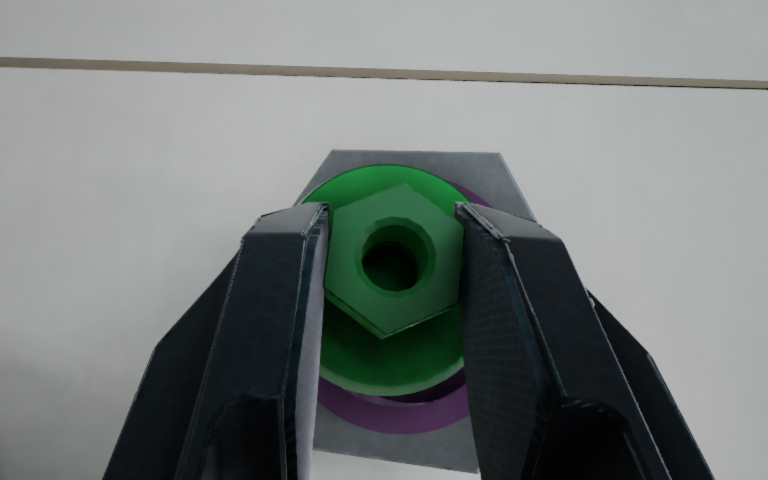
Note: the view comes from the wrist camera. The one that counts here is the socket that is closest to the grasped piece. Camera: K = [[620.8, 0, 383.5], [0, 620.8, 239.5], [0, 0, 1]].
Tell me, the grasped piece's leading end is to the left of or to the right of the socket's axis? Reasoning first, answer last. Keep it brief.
Leading end at (386, 277), socket at (398, 298)
Gap along the axis ≈ 16.7 mm
Pushed straight in, it lands at (404, 288)
Its miss has a component of 6.0 px right
Scale that way ≈ 4.74 px/mm
Offset = 6.0 / 4.74 = 1.3 mm
Answer: Right
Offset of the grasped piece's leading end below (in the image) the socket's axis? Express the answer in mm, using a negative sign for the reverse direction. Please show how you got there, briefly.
Leading end at (386, 277), socket at (398, 298)
Gap along the axis ≈ 16.7 mm
Pushed straight in, it lands at (404, 288)
Its miss has a component of 10.2 px toward the top of the picture
Scale that way ≈ 4.83 px/mm
Offset = 10.2 / 4.83 = 2.1 mm
Answer: -2.1
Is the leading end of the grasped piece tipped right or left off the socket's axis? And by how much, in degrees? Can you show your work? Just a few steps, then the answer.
Leading end at (386, 277)
20 mm back along its center line: (394, 258)
If it were straight, that would be at (355, 258)
The difference has a component of 37.2 px right
At about 6.47 px/mm, that's 37.2 / 6.47 = 5.7 mm
Its rear end leans asin(5.7 / 20) = 17° that way, so its leading end points left
Answer: Left, 17 degrees
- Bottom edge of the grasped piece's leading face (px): (386, 396)
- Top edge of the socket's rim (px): (398, 197)
